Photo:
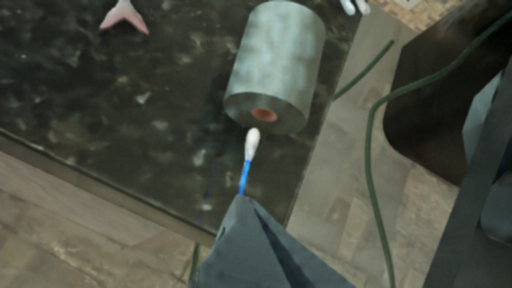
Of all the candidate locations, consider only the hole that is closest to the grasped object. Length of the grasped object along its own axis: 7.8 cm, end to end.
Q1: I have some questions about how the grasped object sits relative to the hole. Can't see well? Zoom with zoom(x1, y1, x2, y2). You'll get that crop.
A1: zoom(210, 90, 320, 200)
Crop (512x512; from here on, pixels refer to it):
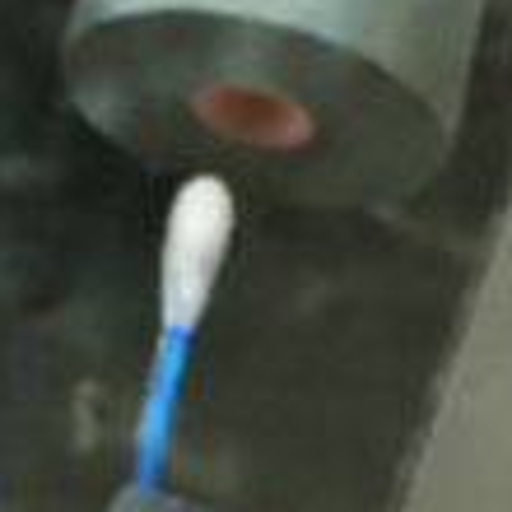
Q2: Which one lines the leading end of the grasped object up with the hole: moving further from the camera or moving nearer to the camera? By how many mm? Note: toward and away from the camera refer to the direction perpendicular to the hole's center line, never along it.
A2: nearer, 4 mm
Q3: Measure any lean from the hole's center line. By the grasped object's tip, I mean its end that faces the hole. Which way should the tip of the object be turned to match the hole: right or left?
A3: Right
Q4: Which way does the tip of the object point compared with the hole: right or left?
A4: Left
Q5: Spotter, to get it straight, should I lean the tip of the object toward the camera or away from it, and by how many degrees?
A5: Toward the camera, 9°
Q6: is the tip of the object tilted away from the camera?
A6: yes
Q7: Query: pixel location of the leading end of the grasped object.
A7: x=209, y=182
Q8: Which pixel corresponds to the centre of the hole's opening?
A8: x=252, y=116
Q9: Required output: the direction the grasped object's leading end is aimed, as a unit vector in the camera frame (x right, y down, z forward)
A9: [0.18, -0.84, 0.50]
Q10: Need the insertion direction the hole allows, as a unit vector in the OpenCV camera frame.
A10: [0.24, -0.90, 0.37]
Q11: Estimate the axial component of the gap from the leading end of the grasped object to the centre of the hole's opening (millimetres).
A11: 6 mm
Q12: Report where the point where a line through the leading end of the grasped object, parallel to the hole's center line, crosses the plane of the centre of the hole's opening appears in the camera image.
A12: x=223, y=129
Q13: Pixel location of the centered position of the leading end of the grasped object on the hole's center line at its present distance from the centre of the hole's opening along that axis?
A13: x=238, y=171
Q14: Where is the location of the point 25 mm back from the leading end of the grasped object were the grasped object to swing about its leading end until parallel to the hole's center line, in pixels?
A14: x=144, y=425
